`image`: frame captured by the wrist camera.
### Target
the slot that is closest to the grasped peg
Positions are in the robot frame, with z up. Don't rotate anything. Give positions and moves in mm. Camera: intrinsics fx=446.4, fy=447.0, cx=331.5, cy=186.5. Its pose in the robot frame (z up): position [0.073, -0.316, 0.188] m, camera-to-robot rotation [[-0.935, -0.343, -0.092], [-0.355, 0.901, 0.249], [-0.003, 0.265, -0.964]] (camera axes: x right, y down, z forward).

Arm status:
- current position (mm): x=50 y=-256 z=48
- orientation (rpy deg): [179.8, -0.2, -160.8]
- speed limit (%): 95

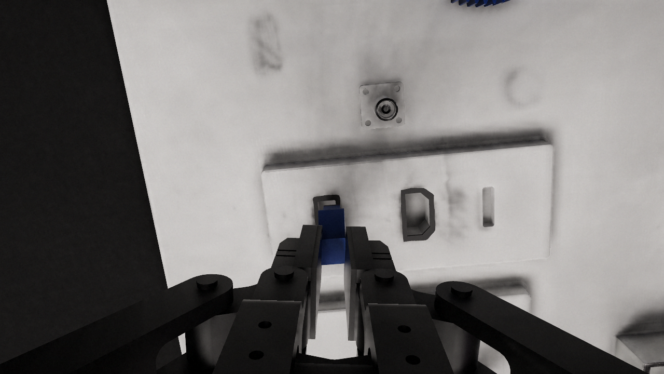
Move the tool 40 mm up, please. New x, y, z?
x=50 y=-256 z=88
